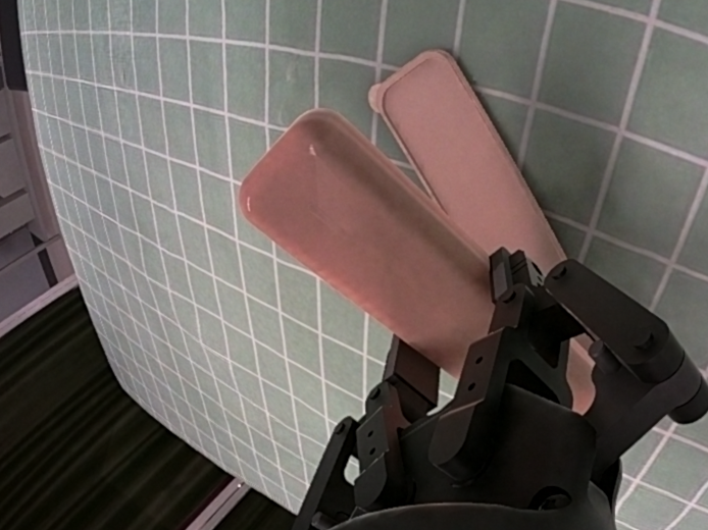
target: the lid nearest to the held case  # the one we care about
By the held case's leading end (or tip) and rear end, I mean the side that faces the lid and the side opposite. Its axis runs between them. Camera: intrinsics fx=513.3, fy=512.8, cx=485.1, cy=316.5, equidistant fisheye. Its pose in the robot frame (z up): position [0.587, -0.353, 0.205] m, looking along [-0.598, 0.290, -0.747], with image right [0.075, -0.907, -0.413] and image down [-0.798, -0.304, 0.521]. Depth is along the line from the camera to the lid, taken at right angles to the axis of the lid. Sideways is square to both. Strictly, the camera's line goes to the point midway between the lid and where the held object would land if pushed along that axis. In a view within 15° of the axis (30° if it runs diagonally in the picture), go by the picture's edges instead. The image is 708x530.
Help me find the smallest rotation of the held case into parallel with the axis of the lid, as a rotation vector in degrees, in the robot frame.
[-32, 2, 0]

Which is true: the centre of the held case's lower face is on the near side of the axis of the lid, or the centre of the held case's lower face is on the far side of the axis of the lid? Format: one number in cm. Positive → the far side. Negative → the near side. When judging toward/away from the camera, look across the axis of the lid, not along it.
0.3

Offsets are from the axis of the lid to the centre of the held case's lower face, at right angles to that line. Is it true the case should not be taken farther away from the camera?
Yes
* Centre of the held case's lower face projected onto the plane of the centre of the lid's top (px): x=504, y=253

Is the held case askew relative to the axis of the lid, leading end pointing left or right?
Left

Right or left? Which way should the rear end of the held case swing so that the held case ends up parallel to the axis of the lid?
Left
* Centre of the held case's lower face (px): x=461, y=300
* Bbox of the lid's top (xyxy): [368, 52, 625, 408]

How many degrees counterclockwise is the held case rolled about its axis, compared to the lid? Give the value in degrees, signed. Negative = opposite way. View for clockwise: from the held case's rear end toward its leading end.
6

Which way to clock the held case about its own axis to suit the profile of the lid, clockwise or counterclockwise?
Clockwise
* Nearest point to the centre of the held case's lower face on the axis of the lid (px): x=462, y=293
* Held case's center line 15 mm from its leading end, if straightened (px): x=444, y=319

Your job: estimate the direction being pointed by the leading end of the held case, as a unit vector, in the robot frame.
[0.03, 0.52, -0.85]
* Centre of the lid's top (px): x=504, y=247

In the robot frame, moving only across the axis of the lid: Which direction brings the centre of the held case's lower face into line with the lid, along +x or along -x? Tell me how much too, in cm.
+x, 0.3 cm
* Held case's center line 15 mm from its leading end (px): x=464, y=323
